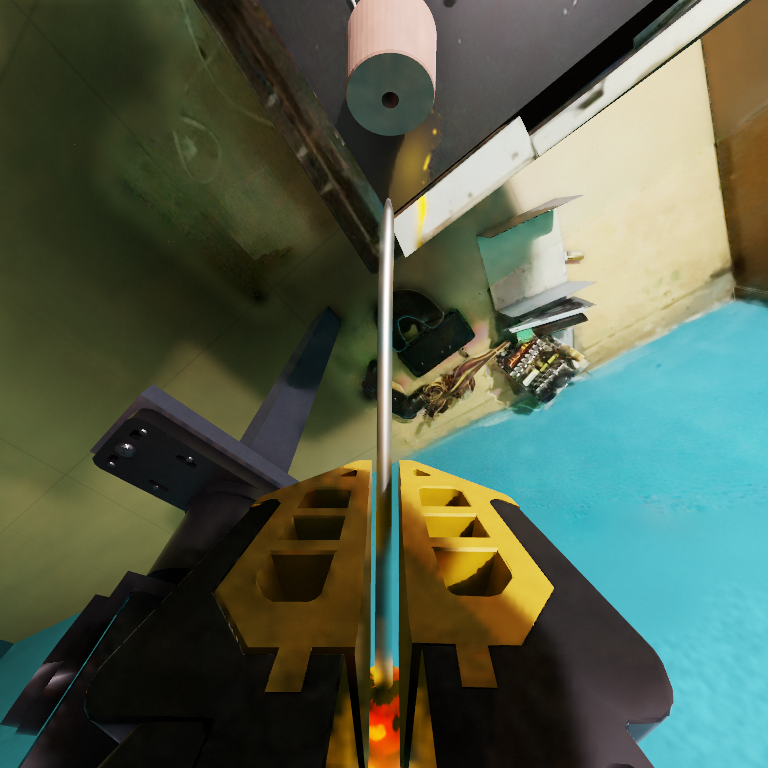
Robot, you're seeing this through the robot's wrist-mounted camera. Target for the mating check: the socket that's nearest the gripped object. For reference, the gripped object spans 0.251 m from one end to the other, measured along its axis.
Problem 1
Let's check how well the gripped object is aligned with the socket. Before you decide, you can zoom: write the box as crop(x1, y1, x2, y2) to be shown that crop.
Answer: crop(250, 0, 500, 250)
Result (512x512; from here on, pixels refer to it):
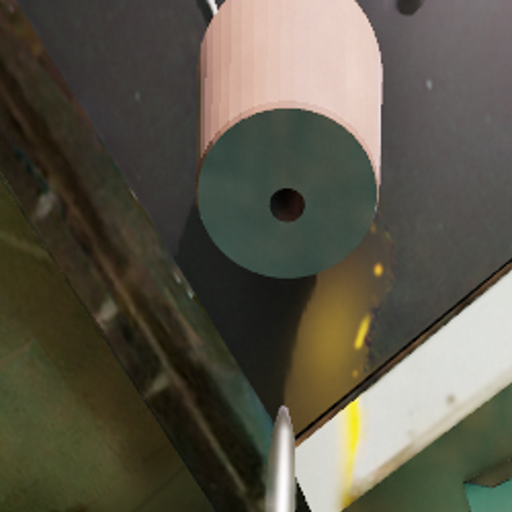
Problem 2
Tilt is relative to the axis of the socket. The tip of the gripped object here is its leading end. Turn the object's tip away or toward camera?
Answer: toward
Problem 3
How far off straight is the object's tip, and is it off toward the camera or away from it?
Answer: 8.3°, away from the camera
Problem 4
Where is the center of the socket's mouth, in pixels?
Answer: (287, 205)
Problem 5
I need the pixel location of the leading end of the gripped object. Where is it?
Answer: (283, 409)
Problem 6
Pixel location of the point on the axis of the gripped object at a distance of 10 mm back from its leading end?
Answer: (282, 465)
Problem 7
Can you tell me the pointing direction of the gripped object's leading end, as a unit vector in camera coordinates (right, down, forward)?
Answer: [0.01, -1.00, 0.10]
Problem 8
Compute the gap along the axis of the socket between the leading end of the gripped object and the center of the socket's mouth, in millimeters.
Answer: 33
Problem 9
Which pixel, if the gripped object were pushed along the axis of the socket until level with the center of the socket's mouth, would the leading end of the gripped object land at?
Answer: (286, 206)
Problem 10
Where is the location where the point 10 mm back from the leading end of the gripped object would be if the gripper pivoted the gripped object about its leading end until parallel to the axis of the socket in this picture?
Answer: (282, 470)
